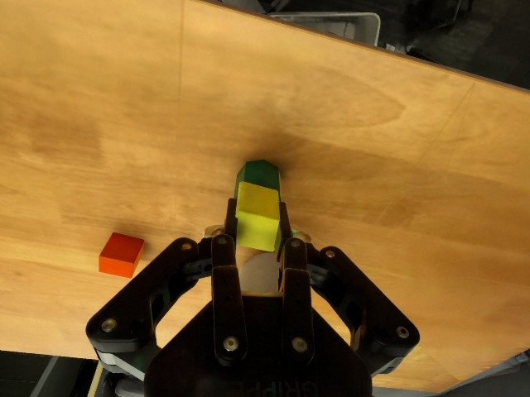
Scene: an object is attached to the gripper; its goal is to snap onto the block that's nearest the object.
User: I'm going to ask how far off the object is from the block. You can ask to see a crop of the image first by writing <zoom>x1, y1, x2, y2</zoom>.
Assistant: <zoom>200, 140, 320, 260</zoom>
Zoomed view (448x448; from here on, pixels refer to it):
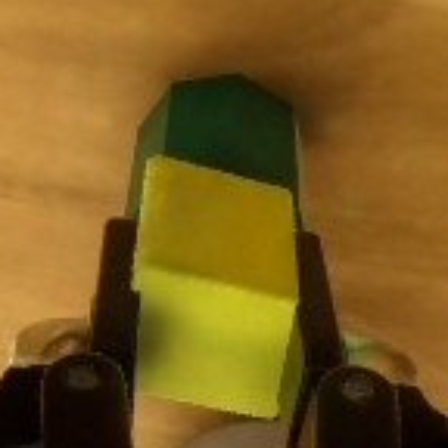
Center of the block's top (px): [217, 245]
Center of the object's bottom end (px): [214, 229]
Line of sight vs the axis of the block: 41°
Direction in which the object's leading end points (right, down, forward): [-0.01, -0.59, 0.81]
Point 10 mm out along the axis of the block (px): [215, 277]
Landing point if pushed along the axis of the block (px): [215, 201]
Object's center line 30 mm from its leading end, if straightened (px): [208, 340]

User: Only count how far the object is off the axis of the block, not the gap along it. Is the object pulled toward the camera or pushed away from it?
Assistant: pulled

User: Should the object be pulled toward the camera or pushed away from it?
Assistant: pushed

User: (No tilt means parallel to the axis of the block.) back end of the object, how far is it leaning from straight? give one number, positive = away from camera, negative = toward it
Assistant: -4°
